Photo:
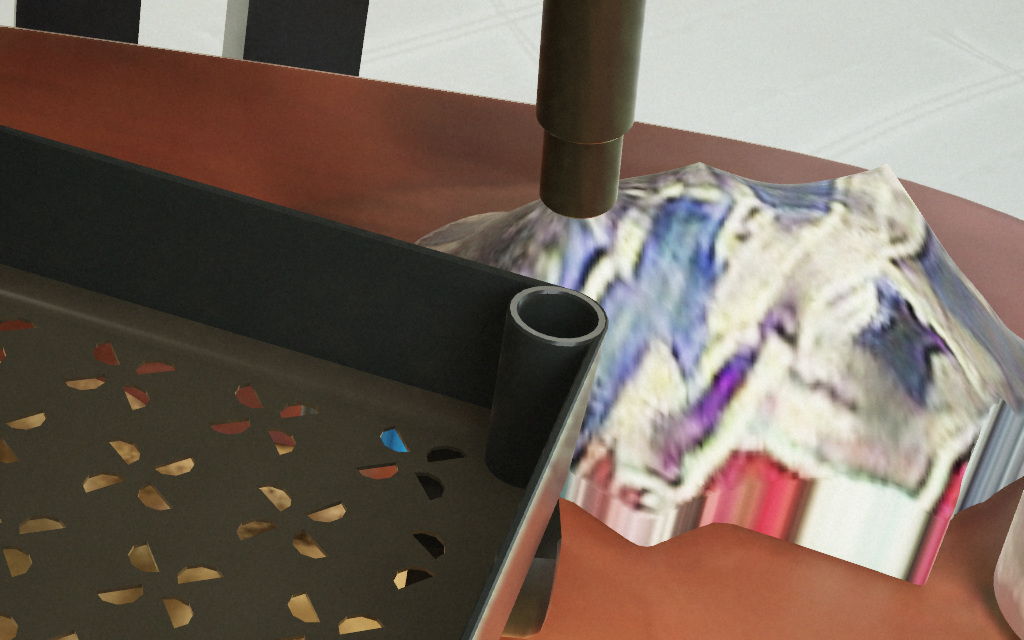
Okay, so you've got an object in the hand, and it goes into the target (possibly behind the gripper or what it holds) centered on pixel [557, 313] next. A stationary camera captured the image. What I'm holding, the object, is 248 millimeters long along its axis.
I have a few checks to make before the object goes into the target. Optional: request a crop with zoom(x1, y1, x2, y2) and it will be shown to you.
zoom(260, 0, 800, 540)
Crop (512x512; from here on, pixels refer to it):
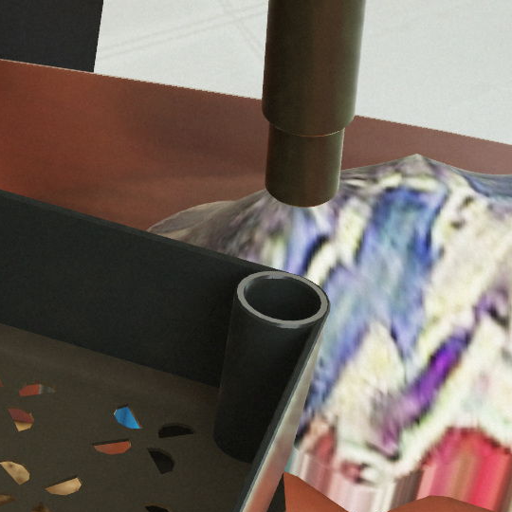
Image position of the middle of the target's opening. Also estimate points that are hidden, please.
(282, 297)
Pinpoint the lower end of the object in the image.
(301, 186)
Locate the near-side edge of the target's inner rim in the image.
(277, 318)
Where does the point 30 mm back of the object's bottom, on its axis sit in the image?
(313, 49)
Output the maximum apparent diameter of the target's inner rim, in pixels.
74 px
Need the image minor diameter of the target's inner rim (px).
41 px
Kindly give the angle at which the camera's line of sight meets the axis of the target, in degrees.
56°
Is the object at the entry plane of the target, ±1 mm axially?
No
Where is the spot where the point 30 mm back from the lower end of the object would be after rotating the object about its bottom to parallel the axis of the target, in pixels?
(331, 42)
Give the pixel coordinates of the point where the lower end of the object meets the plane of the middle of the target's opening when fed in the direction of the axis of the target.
(281, 280)
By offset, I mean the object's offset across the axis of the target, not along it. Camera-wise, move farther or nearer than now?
Nearer
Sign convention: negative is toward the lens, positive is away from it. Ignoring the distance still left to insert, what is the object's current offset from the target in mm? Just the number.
5.6
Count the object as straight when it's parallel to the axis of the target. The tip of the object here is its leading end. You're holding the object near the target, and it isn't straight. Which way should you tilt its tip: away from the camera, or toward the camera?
toward
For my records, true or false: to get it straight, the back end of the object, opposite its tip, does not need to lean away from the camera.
False
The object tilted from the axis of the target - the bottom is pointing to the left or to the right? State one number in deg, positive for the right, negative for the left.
6
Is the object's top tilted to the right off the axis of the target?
No
